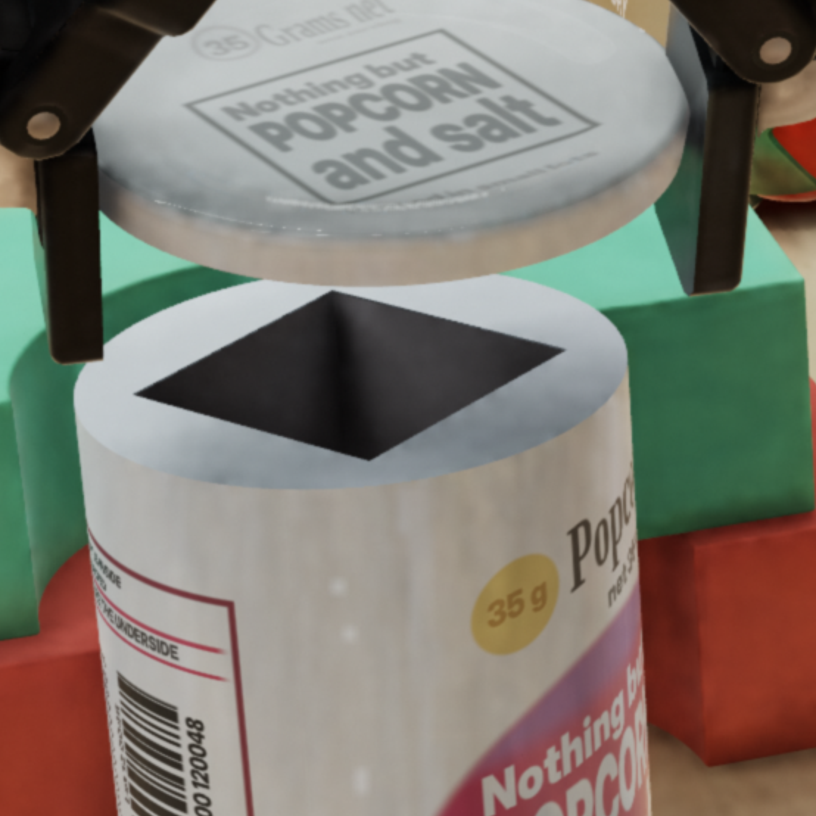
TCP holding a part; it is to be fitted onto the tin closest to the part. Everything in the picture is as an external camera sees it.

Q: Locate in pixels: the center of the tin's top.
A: (349,370)

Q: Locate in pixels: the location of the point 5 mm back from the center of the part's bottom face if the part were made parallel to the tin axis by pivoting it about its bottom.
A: (376,110)

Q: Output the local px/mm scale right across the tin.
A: 7.5

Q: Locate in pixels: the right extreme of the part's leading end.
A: (683,133)

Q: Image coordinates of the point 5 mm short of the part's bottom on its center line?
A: (378,111)

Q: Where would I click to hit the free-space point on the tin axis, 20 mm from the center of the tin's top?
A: (337,231)

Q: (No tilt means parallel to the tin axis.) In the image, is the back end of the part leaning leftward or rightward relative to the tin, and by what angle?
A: Rightward, 3°

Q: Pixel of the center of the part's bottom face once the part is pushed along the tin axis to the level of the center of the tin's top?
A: (400,400)

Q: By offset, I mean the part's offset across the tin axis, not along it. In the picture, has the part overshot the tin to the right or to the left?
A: It has overshot to the right.

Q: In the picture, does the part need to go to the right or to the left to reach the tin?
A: It needs to go to the left.

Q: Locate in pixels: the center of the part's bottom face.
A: (379,146)

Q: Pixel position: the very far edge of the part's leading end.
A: (368,19)

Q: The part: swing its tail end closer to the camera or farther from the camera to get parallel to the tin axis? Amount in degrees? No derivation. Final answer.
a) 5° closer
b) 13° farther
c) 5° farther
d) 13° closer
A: c

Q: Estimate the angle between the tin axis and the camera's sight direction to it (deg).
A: 66

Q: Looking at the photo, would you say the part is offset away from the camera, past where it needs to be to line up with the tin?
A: No

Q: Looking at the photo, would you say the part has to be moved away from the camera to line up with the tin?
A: Yes

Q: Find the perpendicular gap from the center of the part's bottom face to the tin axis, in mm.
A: 12.9
